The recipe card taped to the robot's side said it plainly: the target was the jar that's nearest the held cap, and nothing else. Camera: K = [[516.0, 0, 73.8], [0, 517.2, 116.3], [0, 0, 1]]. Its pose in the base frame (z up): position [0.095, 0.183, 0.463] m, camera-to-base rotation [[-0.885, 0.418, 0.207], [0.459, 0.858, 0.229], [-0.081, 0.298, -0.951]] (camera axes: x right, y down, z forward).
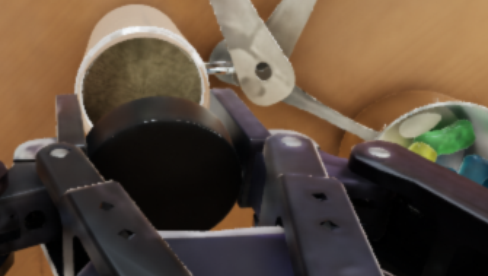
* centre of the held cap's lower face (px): (154, 161)
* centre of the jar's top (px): (141, 94)
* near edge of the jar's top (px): (131, 37)
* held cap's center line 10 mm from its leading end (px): (159, 183)
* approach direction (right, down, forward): [0.08, -0.30, 0.95]
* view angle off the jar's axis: 15.1°
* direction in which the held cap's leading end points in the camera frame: [0.00, -0.52, 0.85]
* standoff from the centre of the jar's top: 18.4 mm
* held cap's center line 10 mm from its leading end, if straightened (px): (157, 175)
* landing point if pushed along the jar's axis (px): (151, 140)
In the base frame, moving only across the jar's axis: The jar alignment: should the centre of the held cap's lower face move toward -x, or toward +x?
-x
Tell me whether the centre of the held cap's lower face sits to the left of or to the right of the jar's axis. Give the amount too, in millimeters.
0.5 mm right
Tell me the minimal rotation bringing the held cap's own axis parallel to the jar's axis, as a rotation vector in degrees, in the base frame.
[15, -3, 0]
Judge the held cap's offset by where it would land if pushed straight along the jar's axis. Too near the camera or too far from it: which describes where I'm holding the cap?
Too far from it.
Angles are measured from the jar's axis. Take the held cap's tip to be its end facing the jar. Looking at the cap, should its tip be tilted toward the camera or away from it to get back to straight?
away
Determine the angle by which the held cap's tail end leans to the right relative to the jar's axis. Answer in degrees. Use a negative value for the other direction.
1.5
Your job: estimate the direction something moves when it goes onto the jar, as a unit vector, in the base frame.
[0.00, 0.00, -1.00]
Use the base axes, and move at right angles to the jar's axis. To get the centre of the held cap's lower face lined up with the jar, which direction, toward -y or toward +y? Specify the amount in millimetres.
15.3 mm -y
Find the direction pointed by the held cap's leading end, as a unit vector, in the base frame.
[-0.04, -0.25, -0.97]
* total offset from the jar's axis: 15.7 mm
